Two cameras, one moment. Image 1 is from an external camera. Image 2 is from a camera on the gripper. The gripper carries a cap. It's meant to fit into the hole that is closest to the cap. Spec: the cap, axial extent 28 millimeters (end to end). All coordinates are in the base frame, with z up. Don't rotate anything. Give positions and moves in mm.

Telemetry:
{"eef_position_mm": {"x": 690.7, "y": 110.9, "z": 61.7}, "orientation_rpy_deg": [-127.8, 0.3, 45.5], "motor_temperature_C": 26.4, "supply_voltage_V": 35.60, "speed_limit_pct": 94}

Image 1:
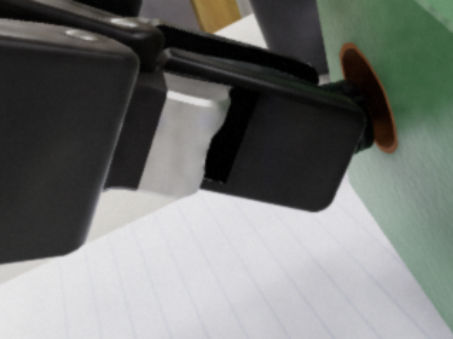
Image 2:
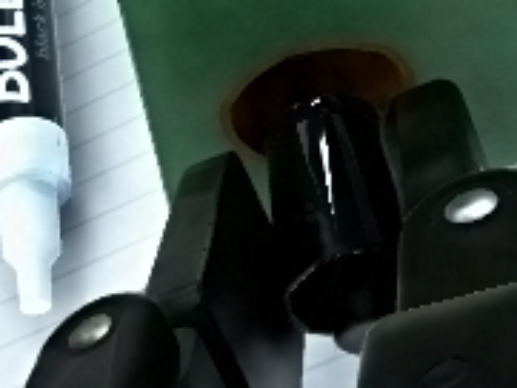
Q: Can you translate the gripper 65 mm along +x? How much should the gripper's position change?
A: {"x": 65.0, "y": 0.0, "z": 0.0}
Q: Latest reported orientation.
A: [-127.8, 0.3, 45.5]
